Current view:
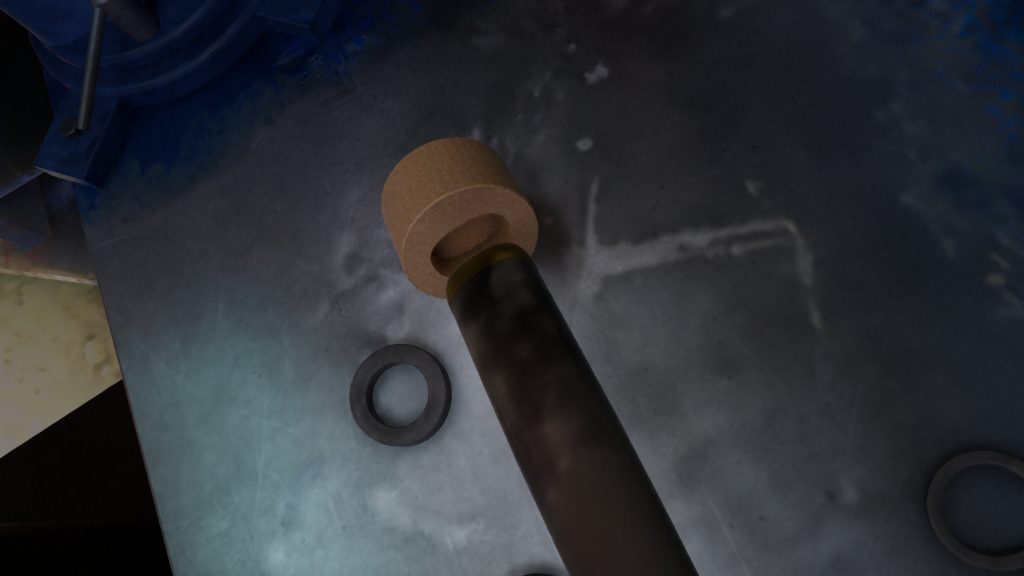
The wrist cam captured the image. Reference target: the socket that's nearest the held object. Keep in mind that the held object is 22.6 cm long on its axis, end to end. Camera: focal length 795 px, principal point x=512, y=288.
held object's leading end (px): x=485, y=272
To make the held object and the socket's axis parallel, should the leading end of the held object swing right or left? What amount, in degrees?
0°
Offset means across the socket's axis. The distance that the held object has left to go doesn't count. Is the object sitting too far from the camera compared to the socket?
No
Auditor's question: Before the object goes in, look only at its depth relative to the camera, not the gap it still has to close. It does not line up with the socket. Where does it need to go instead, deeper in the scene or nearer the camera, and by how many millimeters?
Deeper in the scene, 15.0 mm
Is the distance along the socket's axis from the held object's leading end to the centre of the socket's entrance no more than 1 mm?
no
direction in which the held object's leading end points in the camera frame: [-0.31, -0.58, 0.76]
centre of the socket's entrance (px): x=471, y=246
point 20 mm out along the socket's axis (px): x=489, y=280
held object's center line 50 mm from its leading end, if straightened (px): x=541, y=383
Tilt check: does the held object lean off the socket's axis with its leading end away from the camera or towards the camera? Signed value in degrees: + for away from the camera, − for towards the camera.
5
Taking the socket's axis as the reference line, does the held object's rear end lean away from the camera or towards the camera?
towards
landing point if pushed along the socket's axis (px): x=458, y=217
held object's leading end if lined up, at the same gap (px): x=499, y=301
